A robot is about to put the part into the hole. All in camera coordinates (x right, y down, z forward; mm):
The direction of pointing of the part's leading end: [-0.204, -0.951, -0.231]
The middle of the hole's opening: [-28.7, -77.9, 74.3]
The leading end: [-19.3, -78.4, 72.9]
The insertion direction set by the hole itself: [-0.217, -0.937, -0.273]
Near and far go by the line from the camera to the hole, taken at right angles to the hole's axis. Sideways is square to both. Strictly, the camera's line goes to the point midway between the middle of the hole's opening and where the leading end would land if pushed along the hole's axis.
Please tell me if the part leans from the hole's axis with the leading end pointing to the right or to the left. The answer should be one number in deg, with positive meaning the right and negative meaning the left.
+1
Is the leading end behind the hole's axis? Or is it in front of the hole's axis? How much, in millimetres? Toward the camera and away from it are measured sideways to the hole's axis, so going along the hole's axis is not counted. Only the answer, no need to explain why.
In front, 2 mm
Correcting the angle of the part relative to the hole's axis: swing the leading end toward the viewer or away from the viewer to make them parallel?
Toward
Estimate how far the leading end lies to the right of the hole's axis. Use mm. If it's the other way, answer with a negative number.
+9
